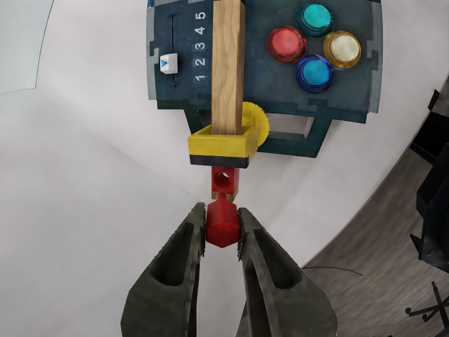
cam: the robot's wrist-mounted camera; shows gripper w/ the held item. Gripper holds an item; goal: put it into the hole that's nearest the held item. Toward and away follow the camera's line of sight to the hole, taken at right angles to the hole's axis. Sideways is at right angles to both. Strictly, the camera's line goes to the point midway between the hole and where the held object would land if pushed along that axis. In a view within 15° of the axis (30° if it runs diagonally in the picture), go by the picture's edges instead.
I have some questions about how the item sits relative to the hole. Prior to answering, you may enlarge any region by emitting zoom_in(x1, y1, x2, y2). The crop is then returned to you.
zoom_in(150, 140, 250, 240)
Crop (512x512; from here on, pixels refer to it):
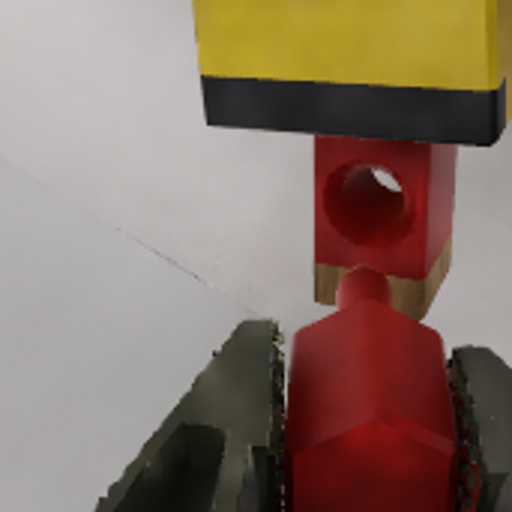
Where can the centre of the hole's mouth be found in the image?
[368, 205]
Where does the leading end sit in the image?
[363, 273]
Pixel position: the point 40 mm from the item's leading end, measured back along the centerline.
[369, 464]
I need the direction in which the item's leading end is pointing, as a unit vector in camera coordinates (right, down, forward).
[-0.03, -0.38, 0.92]
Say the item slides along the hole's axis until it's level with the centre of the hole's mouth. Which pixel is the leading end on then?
[371, 260]
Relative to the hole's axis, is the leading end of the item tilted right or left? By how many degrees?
Left, 16°
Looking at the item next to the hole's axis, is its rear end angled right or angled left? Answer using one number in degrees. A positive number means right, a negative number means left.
16
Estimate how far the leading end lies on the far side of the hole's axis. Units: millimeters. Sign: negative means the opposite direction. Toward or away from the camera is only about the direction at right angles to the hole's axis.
7
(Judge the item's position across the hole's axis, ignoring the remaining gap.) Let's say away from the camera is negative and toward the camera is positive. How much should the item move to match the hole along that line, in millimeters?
+7 mm
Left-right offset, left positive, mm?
-5 mm
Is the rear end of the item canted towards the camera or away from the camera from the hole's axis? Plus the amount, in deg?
Towards, 11°
